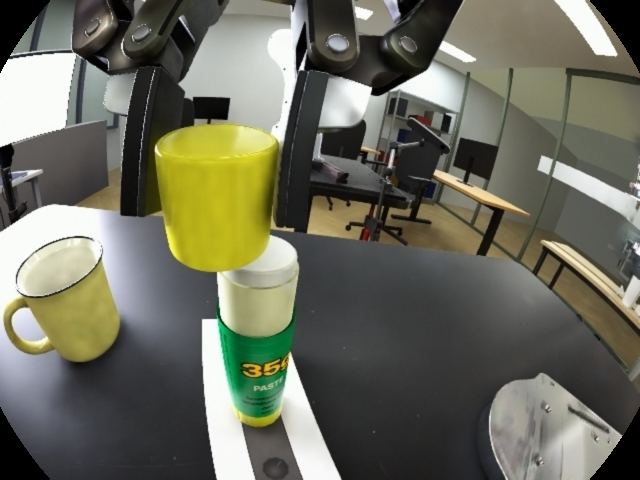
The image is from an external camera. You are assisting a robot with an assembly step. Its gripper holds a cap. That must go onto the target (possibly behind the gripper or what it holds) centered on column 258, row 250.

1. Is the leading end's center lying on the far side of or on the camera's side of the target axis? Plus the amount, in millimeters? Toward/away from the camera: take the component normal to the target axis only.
camera's side, 1.5 mm
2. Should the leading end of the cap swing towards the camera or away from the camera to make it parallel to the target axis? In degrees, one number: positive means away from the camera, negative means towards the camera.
-11.7
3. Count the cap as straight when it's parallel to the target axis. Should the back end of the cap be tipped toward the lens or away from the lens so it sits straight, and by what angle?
Away from the lens, 11.7°
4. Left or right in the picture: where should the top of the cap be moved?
Right
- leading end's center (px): [218, 234]
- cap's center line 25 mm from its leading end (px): [216, 152]
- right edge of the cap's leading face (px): [269, 234]
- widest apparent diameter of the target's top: 79 px
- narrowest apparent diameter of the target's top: 40 px
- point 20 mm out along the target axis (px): [264, 188]
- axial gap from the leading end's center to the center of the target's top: 5.8 mm
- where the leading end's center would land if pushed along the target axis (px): [219, 251]
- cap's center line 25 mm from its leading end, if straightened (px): [222, 148]
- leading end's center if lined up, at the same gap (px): [260, 233]
